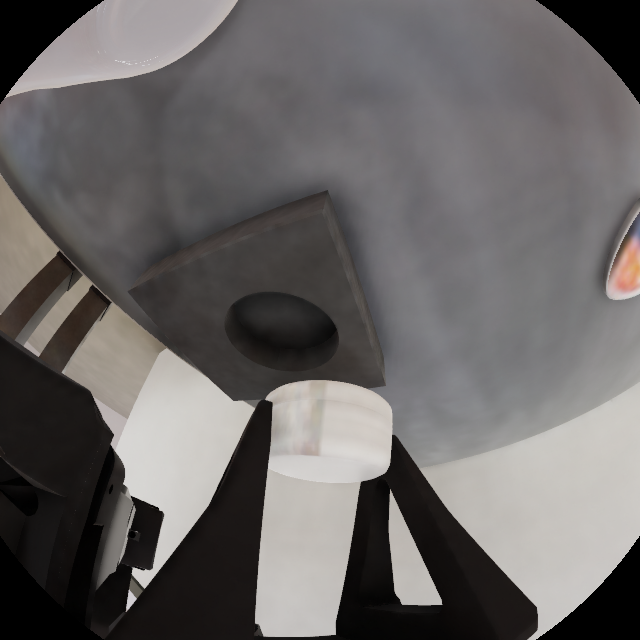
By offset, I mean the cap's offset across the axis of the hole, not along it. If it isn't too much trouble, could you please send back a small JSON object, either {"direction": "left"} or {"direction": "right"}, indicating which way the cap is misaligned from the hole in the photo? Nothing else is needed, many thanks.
{"direction": "right"}
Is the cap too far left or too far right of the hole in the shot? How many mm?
Right, 20.3 mm
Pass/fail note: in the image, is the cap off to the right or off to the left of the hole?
Off to the right
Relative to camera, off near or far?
Far
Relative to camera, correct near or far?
Near
